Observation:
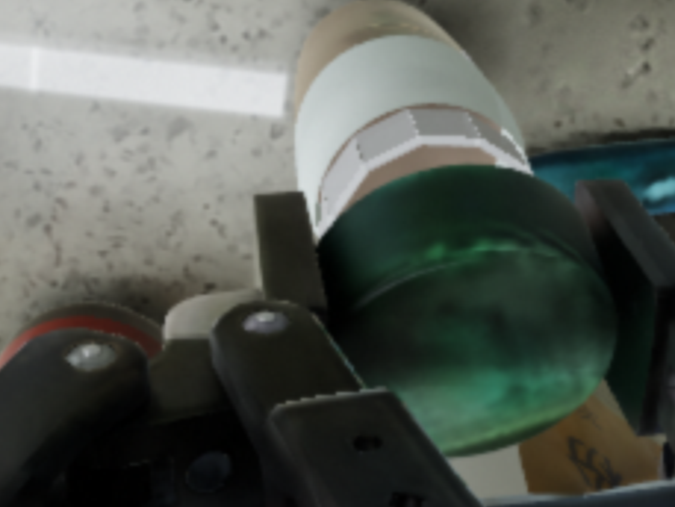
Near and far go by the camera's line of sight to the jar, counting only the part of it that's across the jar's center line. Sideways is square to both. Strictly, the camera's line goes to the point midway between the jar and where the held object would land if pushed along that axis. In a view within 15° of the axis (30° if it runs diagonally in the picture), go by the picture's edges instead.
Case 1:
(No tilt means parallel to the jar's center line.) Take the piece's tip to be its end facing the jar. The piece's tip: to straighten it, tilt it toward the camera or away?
Away, by 19°.
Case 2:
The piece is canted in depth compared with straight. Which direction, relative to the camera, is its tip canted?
Toward the camera
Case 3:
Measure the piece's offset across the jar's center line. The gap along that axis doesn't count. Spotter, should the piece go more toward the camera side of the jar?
No
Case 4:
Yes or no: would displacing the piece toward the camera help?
No
